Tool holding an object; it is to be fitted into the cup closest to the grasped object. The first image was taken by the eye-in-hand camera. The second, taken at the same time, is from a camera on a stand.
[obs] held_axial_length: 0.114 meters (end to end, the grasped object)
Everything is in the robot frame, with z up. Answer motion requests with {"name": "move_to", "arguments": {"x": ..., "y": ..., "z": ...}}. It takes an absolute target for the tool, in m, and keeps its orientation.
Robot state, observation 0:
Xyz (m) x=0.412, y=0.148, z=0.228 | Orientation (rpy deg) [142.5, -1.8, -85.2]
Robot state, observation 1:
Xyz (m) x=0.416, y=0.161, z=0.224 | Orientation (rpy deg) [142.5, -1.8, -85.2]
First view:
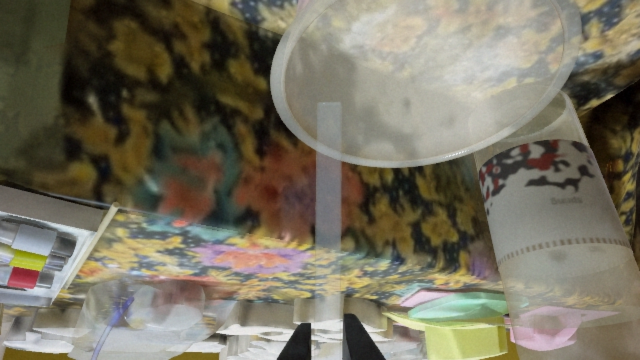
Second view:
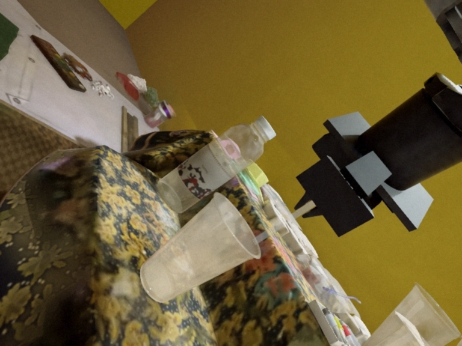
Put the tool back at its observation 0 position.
{"name": "move_to", "arguments": {"x": 0.412, "y": 0.148, "z": 0.228}}

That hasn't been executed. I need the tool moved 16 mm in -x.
{"name": "move_to", "arguments": {"x": 0.400, "y": 0.161, "z": 0.224}}

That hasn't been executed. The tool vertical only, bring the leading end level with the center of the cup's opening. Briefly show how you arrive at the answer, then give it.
Now at x=0.416, y=0.161, z=0.224
Move by x=0.000, y=0.000, z=-0.003
x: 0.416 + 0.000 = 0.416
y: 0.161 + 0.000 = 0.161
z: 0.224 - 0.003 = 0.221
Final answer: {"name": "move_to", "arguments": {"x": 0.416, "y": 0.161, "z": 0.221}}
